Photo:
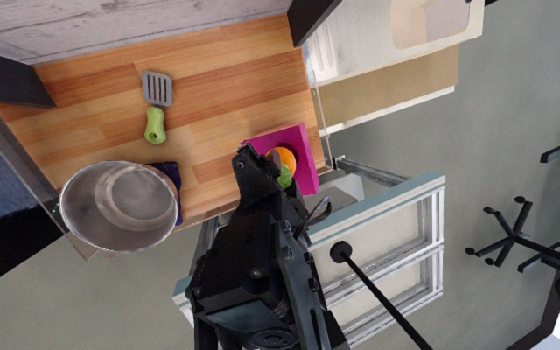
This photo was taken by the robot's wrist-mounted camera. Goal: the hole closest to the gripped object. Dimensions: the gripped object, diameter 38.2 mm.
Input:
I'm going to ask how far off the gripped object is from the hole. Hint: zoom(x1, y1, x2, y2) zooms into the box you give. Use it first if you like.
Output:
zoom(220, 100, 320, 200)
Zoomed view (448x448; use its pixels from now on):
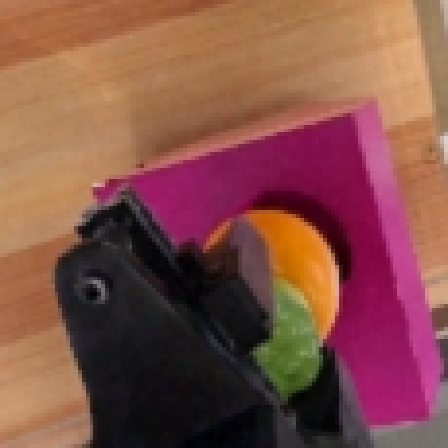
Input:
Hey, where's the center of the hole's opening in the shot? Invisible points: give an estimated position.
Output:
(284, 257)
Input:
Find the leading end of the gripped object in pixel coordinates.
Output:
(268, 273)
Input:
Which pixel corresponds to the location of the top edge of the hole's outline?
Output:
(285, 189)
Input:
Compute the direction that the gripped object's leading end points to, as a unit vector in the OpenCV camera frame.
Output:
[0.05, -0.50, 0.86]
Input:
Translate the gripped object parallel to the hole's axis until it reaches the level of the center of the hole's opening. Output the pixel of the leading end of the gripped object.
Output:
(282, 258)
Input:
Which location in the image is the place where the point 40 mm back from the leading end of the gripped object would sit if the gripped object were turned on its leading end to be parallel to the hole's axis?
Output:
(219, 323)
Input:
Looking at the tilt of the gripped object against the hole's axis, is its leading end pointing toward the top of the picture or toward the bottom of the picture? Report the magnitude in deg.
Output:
up, 8 deg
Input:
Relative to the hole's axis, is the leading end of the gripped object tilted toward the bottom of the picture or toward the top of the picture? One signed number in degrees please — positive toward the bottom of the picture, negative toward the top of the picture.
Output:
-8
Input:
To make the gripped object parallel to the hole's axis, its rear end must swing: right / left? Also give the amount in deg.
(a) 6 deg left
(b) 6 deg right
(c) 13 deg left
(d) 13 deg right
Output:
c
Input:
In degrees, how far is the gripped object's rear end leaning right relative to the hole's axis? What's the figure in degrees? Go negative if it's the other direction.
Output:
13
